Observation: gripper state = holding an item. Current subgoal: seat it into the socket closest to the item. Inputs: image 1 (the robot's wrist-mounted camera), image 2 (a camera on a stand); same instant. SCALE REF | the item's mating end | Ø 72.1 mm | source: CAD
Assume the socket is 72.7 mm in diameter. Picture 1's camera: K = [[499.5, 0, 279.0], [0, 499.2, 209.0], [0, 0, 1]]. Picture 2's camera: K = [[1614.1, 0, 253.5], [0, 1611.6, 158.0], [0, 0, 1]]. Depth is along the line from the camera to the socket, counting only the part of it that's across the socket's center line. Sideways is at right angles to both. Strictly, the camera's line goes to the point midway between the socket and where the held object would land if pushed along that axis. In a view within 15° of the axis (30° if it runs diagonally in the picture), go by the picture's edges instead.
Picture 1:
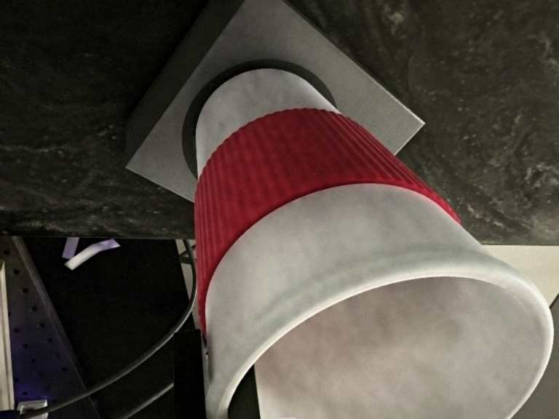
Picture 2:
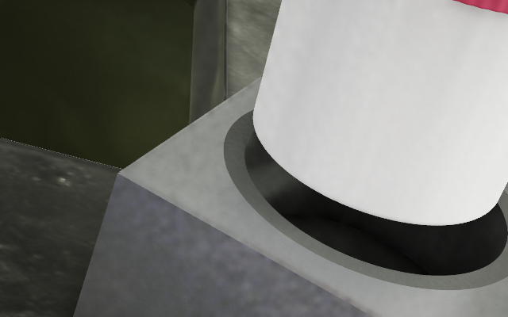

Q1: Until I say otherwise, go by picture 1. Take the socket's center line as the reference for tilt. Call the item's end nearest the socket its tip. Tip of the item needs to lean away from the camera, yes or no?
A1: No

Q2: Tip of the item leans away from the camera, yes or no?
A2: Yes
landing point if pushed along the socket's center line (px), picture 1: x=260, y=128

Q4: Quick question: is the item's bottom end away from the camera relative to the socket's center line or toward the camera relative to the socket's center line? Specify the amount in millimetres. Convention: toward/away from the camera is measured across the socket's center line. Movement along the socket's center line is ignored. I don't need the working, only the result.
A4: toward, 6.0 mm
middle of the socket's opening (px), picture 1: x=262, y=138
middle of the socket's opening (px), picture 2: x=377, y=189
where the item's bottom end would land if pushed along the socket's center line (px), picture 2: x=367, y=175
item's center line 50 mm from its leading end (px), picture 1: x=286, y=183
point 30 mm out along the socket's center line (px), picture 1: x=275, y=166
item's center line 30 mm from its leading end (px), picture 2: x=412, y=55
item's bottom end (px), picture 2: x=375, y=154
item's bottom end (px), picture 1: x=263, y=134
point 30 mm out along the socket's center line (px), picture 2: x=416, y=93

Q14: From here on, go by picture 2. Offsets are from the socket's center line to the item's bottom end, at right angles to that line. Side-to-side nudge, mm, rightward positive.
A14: 3.8 mm

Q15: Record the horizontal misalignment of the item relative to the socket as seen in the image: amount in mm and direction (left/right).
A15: 3.8 mm left
